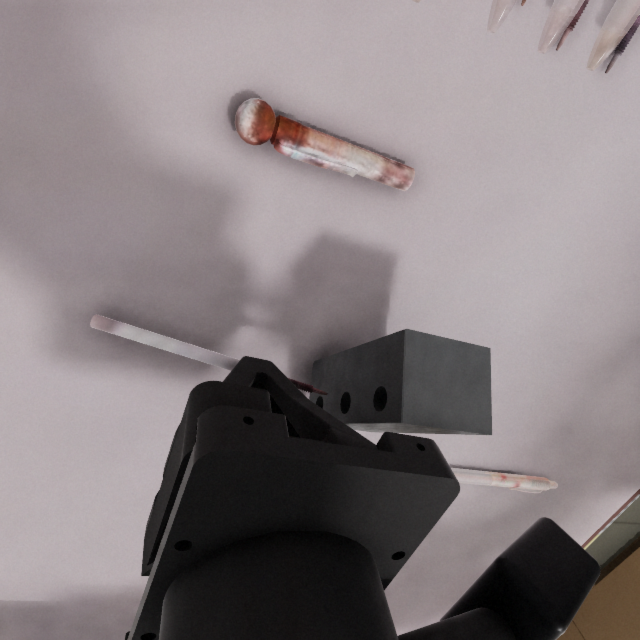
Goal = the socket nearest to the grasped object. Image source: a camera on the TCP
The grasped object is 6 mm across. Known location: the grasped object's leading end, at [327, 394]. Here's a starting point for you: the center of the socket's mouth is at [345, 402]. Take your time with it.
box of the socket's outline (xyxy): [340, 391, 350, 414]
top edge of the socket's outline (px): [346, 391]
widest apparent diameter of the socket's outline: 23 px
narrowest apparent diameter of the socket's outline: 10 px
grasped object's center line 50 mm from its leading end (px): [226, 362]
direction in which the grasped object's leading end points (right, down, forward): [0.93, 0.32, 0.18]
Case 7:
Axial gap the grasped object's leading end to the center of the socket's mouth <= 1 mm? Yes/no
no
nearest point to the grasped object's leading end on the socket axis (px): [331, 400]
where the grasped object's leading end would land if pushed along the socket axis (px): [340, 396]
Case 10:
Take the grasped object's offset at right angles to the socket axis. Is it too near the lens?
No
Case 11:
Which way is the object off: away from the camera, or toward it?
away
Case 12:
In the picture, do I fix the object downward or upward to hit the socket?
Fix it downward in the picture.
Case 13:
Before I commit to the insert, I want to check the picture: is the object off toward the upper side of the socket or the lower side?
It's off toward the upper side in the picture.
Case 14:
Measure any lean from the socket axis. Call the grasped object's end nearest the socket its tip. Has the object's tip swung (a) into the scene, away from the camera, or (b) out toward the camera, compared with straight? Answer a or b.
b
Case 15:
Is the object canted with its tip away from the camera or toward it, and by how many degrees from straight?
Tip toward the camera, 9°
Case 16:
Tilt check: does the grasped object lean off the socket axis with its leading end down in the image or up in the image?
down
